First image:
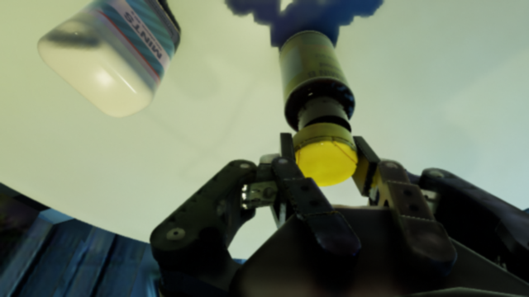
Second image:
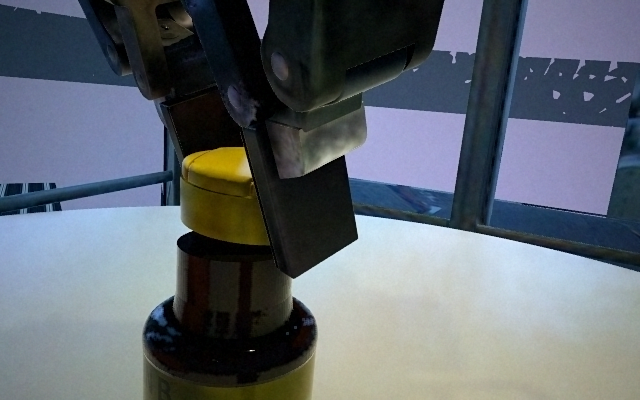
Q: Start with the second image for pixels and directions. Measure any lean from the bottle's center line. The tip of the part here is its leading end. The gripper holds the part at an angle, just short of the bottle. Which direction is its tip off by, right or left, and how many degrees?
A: Left, 2 degrees
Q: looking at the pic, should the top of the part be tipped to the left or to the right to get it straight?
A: left
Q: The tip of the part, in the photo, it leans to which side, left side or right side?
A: left
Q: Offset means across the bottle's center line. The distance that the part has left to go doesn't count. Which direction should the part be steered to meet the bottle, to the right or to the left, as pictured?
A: It should be steered to the left.
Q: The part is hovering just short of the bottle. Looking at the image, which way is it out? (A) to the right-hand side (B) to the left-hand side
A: A
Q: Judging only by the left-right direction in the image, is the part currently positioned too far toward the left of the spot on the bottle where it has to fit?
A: No
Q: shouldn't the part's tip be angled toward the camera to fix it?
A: yes
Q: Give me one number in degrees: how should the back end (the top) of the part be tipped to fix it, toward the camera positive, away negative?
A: -3°
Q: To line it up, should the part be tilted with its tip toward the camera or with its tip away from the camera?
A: Tilt it 3° with its tip toward the camera.
